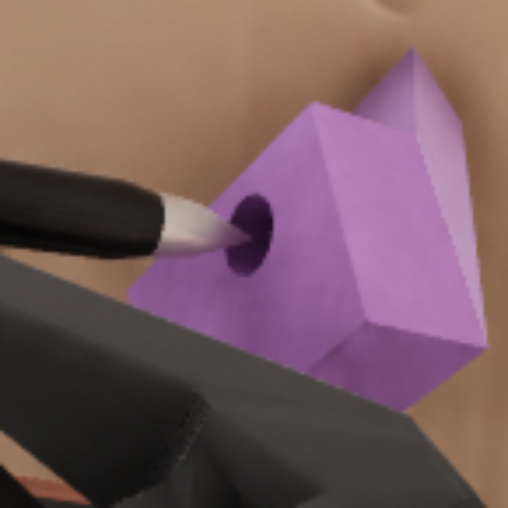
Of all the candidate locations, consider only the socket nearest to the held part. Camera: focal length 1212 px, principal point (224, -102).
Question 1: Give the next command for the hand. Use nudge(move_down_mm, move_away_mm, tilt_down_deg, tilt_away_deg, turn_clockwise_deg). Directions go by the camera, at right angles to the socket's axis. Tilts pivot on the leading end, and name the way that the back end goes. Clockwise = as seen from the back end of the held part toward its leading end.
nudge(-0.3, 3.8, -5, -3, 0)
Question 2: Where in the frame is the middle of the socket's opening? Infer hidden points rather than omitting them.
(248, 235)
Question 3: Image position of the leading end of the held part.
(254, 239)
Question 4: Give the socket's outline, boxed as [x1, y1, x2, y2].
[225, 194, 273, 276]
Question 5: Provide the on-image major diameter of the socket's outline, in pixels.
84
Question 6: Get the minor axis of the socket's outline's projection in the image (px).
45
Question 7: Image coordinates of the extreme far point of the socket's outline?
(227, 229)
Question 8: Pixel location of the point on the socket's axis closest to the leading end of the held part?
(239, 232)
